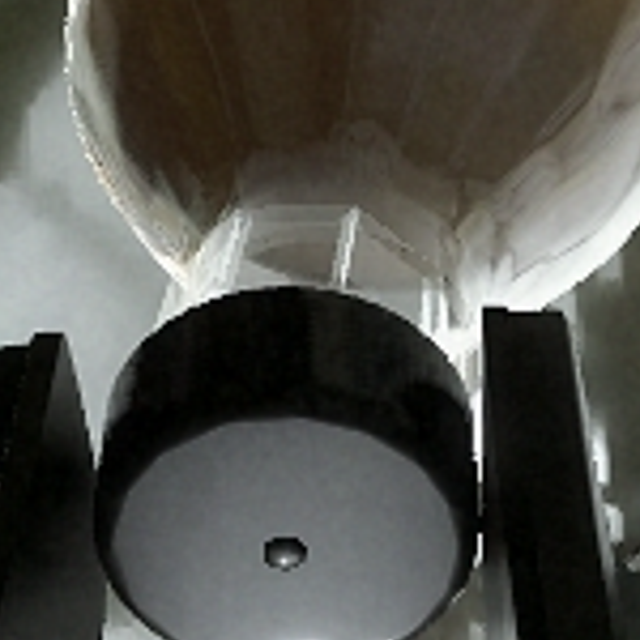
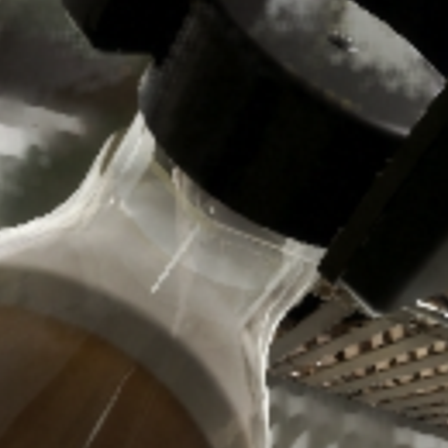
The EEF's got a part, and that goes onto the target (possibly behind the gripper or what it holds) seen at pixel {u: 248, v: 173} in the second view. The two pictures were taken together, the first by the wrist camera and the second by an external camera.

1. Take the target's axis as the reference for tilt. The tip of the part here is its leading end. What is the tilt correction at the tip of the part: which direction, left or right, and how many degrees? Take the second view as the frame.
Left, 4°

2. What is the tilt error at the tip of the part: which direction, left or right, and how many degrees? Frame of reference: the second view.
Right, 4°

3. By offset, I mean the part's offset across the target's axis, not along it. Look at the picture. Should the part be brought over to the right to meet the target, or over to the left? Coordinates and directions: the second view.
left

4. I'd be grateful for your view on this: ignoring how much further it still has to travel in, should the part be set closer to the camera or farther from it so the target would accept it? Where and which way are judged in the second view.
closer

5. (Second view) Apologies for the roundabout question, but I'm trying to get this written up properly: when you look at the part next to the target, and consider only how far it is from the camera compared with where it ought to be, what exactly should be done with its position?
Move it closer to the camera

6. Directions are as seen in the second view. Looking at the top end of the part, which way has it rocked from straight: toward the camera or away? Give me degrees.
Away from the camera, 2°
